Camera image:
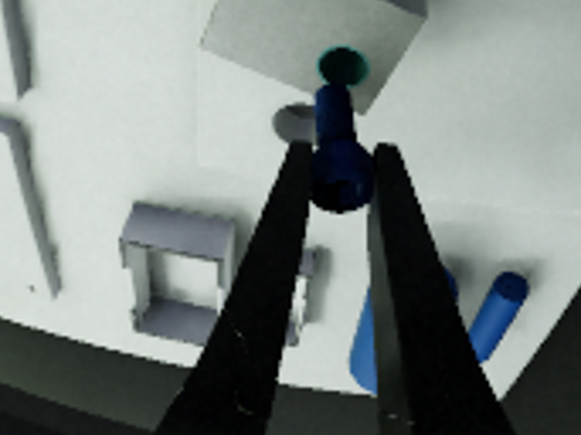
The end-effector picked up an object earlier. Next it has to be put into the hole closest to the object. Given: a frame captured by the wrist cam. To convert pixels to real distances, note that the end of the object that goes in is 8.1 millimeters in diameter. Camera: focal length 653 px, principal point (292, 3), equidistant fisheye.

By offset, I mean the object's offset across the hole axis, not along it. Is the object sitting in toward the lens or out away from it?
out
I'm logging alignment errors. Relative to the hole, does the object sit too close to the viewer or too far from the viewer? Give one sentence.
It sits too far from the viewer.
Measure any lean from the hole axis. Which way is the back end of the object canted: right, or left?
It's canted right.
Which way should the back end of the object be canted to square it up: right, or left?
It should be canted left.
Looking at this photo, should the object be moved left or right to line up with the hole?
It should be moved right.
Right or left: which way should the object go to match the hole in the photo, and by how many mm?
Right, 1.5 mm
